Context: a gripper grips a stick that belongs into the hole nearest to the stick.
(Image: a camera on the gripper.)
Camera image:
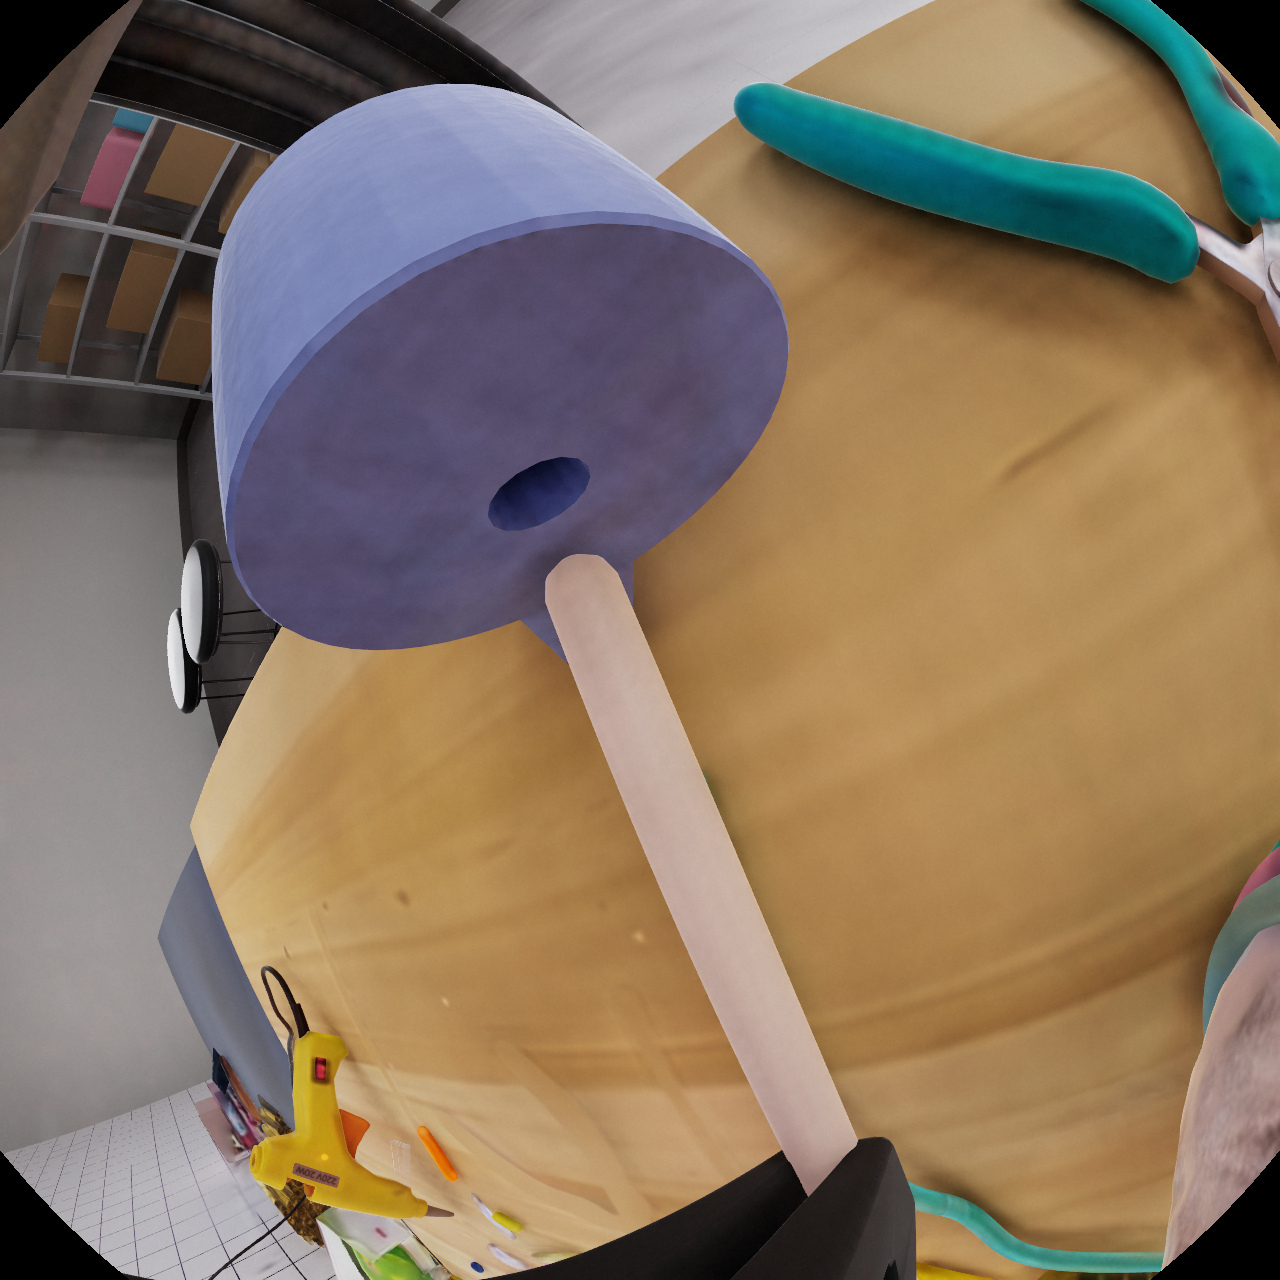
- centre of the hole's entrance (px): (539, 495)
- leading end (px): (570, 561)
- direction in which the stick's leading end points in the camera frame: [-0.39, -0.89, 0.23]
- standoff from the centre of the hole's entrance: 2.9 mm
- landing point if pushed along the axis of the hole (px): (558, 538)
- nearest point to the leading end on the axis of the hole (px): (553, 520)
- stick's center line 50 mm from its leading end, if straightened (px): (817, 1003)

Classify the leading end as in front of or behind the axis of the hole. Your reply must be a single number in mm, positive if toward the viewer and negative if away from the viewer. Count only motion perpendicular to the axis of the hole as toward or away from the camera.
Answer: -9.2

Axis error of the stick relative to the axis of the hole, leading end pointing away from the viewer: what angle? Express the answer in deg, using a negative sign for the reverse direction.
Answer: -1

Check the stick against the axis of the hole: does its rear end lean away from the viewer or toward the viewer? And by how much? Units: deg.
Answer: away, 1 degree

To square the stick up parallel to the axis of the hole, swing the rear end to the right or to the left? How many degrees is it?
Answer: right, 6 degrees

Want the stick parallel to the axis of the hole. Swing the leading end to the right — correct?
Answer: no
